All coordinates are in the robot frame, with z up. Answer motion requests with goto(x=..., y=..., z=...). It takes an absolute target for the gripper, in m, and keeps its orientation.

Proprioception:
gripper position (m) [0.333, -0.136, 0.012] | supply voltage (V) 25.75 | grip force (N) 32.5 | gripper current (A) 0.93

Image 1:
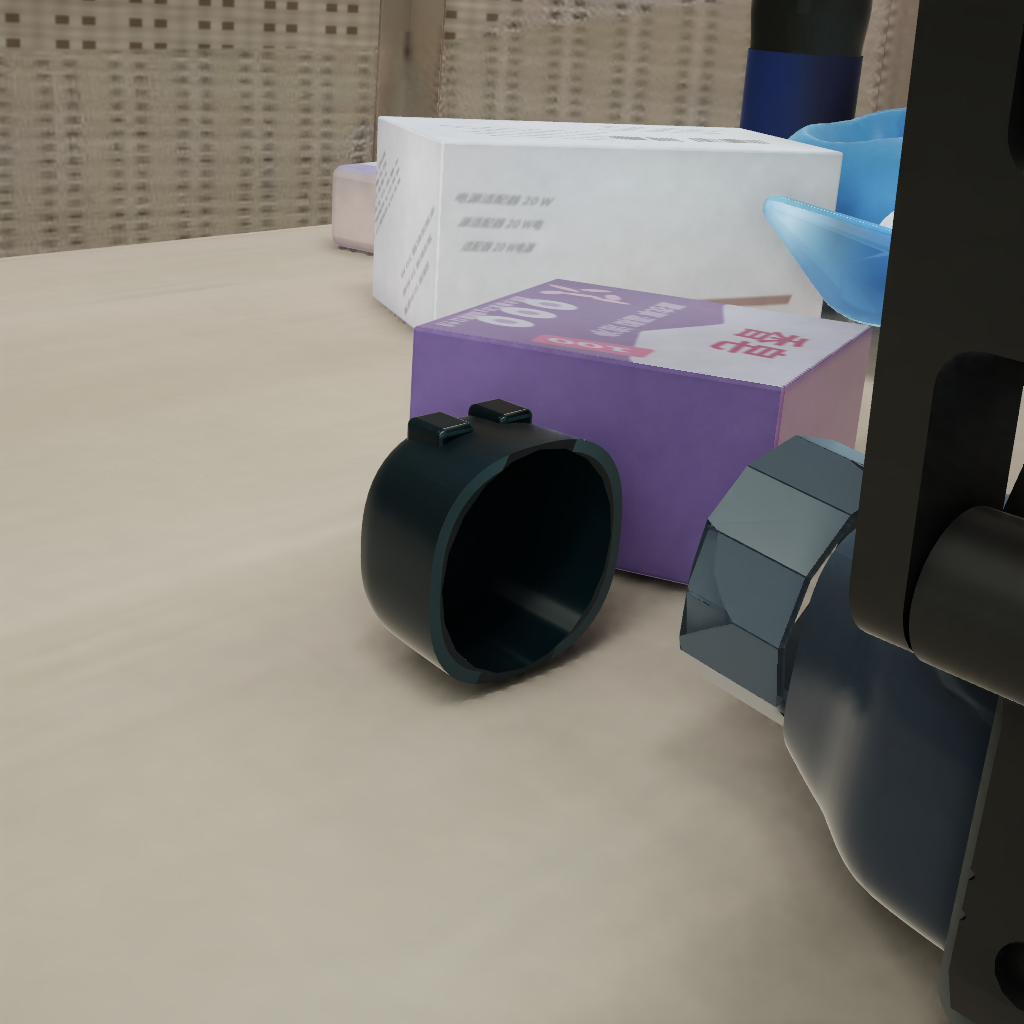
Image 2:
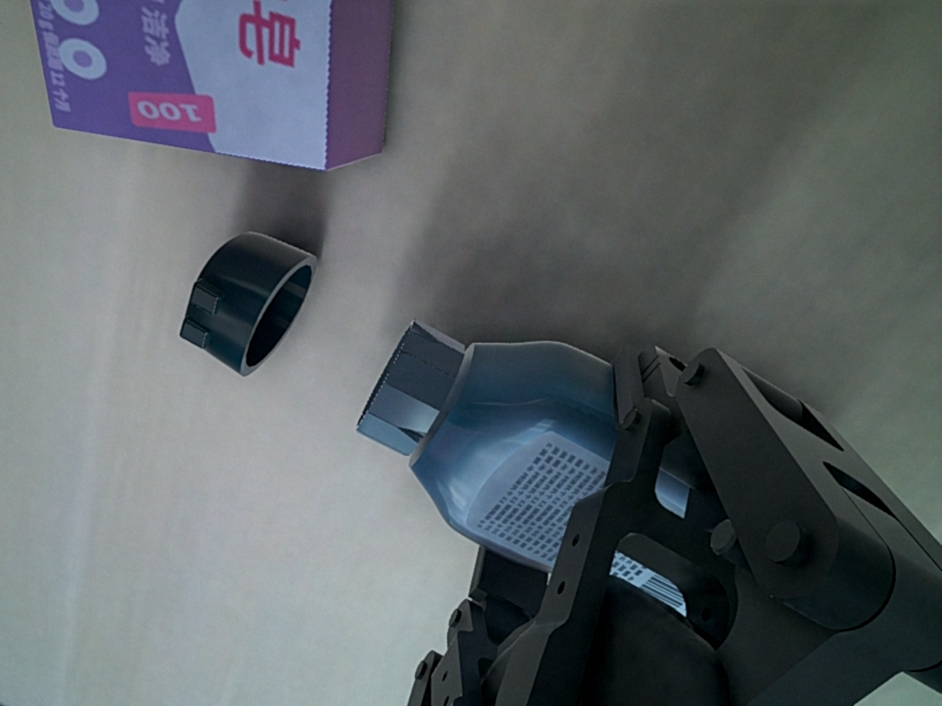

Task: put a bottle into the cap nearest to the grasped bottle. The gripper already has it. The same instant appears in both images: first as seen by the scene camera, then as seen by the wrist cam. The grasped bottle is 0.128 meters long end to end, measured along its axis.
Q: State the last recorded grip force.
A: 32.5 N
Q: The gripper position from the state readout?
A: [0.333, -0.136, 0.012]
